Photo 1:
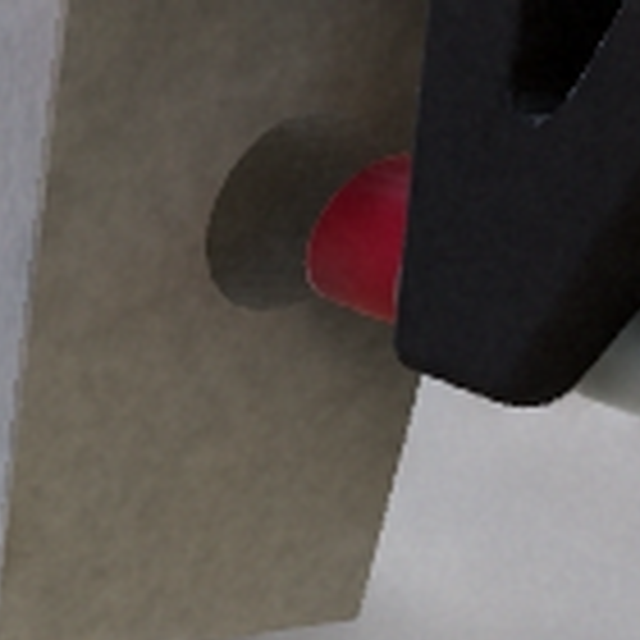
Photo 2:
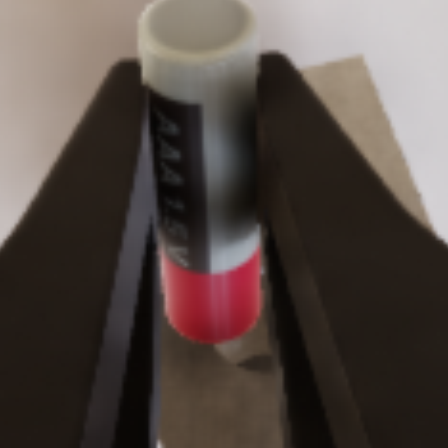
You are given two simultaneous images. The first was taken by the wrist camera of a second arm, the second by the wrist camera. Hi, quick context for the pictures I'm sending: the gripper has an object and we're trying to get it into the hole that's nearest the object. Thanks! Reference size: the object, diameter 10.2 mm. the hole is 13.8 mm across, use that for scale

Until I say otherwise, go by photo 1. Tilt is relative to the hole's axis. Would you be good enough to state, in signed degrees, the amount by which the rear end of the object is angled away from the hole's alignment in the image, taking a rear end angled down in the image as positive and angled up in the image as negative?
+9.0°
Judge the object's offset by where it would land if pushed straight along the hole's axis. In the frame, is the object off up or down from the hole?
down
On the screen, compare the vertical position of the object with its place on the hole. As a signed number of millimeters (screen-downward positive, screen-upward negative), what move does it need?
-1 mm
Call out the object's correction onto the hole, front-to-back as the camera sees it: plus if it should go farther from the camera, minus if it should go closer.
-6 mm
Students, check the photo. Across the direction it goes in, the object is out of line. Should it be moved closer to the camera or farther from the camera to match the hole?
Closer
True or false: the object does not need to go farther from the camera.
True
